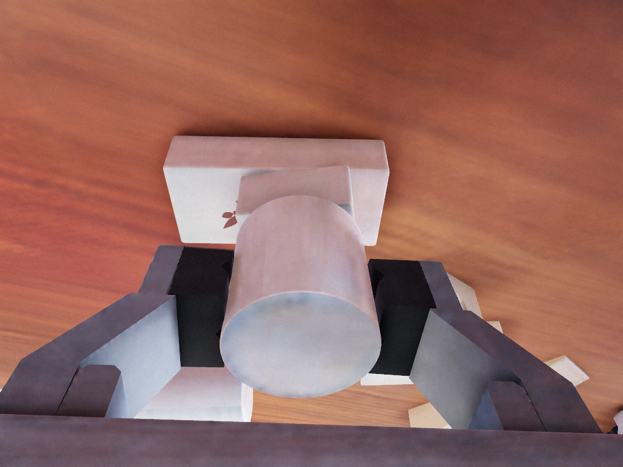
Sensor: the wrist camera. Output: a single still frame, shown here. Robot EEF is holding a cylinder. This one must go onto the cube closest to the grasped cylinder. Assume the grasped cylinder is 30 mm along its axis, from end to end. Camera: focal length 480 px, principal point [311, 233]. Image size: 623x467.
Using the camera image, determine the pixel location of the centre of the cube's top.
[301, 248]

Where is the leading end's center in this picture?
[299, 248]

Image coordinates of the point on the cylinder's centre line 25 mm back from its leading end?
[300, 330]

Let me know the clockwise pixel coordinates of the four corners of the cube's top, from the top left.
[233, 214], [353, 202], [360, 278], [259, 287]

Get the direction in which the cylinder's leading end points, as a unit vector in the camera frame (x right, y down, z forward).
[-0.03, -0.59, 0.81]

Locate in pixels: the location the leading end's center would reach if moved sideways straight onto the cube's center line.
[301, 285]

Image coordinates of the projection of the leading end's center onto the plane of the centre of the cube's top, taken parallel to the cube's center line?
[300, 211]

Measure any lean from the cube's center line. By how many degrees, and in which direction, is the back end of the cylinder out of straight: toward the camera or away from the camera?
10°, toward the camera

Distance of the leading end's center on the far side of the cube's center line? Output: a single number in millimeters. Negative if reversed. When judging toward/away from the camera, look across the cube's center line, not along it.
-13.9

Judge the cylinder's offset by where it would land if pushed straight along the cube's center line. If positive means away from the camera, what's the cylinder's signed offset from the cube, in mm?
-13.9 mm

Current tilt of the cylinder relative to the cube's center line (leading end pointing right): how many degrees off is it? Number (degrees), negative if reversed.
-1

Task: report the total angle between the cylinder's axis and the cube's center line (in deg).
10 deg
